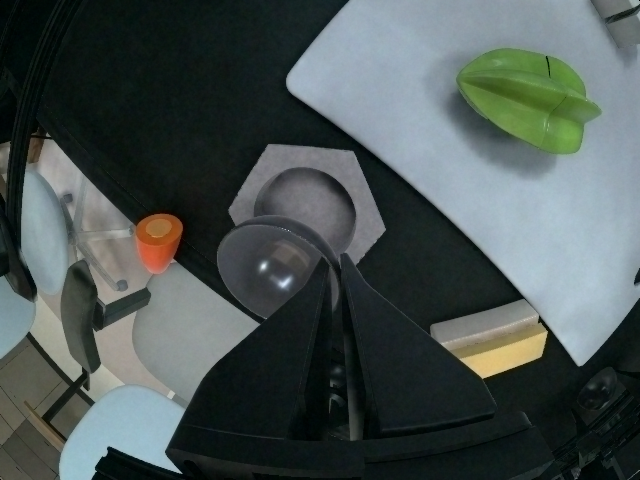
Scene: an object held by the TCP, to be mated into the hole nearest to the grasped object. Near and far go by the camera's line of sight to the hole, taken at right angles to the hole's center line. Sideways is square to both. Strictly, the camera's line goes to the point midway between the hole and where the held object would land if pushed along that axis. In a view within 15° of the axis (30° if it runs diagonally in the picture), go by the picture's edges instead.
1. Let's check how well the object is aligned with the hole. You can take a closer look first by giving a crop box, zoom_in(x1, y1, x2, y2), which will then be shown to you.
zoom_in(210, 120, 440, 350)
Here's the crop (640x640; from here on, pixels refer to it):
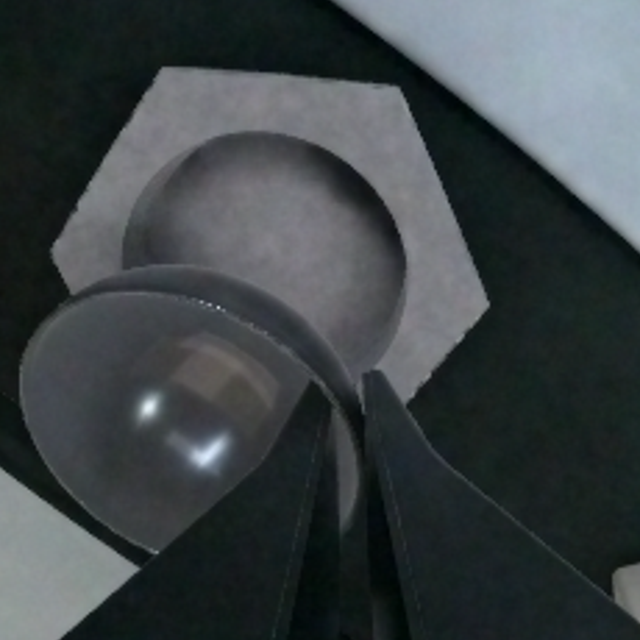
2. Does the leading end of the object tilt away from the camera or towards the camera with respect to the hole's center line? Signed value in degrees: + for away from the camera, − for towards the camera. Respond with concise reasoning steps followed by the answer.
If it were straight, the object would be seen about 23° from end-on
It's seen about 40° from end-on
Its rear end leans 40 - 23 = 17° away from the camera, so its leading end points towards the camera
=> -17
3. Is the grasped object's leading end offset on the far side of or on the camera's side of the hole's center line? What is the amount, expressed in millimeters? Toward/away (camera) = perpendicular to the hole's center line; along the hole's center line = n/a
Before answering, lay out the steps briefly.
Leading end at (240, 347), hole at (260, 277)
Gap along the axis ≈ 4.8 mm
Pushed straight in, it lands at (246, 337)
Its miss has a component of 59.0 px away from the camera
Scale that way ≈ 5.65 px/mm
Offset = 59.0 / 5.65 = 10.4 mm
=> far side, 10.4 mm
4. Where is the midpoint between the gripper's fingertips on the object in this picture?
(352, 409)
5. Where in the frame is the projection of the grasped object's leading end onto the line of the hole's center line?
(255, 284)
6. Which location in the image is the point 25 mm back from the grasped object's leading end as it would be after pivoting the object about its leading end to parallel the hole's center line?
(204, 411)
